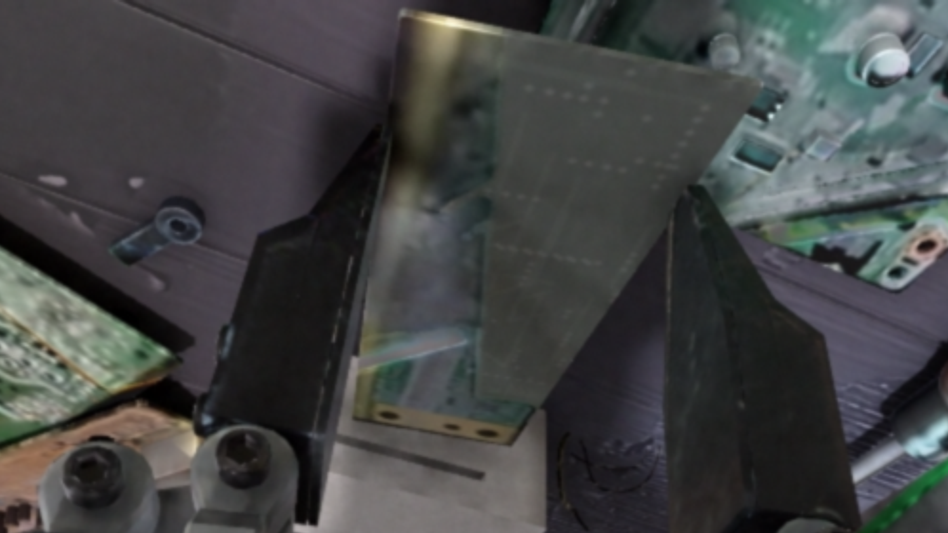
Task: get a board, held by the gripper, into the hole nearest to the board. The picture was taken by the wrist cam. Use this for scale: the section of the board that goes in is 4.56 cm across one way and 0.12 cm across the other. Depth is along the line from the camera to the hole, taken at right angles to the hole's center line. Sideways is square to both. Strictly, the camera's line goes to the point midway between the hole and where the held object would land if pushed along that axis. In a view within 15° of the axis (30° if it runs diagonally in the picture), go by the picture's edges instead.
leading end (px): (432, 431)
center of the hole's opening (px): (410, 457)
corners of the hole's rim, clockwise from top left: (332, 432), (486, 473), (485, 482), (330, 441)
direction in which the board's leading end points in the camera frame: [-0.11, 0.33, 0.94]
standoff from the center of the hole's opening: 14 mm
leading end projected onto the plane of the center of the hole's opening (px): (416, 459)
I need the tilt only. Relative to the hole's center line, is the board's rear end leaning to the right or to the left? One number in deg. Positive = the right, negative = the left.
-3.0
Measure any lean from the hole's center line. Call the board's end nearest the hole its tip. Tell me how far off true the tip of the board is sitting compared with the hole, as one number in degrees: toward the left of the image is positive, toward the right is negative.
-3.0°
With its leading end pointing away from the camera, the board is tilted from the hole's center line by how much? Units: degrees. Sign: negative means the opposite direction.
21.0
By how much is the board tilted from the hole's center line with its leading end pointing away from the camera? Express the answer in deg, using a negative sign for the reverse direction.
21.0
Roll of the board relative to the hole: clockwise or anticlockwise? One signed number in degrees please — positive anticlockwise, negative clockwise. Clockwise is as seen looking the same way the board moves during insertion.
1.3
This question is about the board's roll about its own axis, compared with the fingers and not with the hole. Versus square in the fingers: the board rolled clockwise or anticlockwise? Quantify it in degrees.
0.5 degrees anticlockwise
